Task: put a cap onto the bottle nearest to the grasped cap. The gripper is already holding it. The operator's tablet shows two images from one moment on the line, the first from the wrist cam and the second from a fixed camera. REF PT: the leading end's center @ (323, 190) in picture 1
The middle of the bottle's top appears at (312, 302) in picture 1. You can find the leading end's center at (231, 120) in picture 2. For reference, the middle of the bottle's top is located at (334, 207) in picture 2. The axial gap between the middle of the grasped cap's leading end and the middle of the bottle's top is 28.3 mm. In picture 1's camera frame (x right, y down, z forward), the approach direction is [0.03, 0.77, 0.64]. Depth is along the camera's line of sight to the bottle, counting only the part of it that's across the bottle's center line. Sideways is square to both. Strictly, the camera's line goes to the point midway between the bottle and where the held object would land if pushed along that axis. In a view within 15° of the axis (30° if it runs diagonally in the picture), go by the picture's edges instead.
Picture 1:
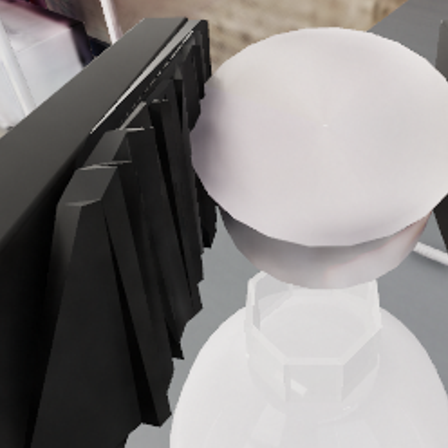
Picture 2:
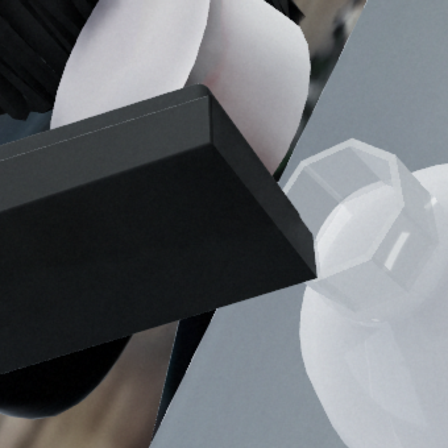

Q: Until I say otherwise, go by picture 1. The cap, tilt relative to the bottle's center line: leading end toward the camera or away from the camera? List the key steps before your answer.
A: If it were straight, the cap would be seen about 47° from end-on
It's seen about 32° from end-on
Its tail end leans 47 - 32 = 15° toward the camera, so its leading end points away from the camera
Answer: Away
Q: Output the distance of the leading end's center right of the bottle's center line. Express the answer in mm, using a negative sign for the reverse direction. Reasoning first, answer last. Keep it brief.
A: Leading end at (323, 190), bottle at (312, 302)
Gap along the axis ≈ 28.3 mm
Pushed straight on, it lands at (322, 301)
Its miss has a component of 9.7 px right
Scale that way ≈ 5.4 px/mm
Offset = 9.7 / 5.4 = 1.8 mm
Answer: 1.8
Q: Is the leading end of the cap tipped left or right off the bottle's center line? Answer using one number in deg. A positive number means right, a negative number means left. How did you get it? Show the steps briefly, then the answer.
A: Leading end at (323, 190)
10 mm back along its center line: (324, 151)
If it were straight, that would be at (324, 137)
The difference has a component of 0.0 px left
At about 7.3 px/mm, that's 0.0 / 7.3 = 0.0 mm
Its tail end leans asin(0.0 / 10) = 0° that way
Answer: 0
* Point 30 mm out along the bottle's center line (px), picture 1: (311, 183)
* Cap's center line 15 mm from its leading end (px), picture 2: (135, 67)
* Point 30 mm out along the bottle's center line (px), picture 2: (221, 103)
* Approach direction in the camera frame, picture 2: [0.42, 0.37, 0.83]
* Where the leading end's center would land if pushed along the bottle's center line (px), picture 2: (337, 216)
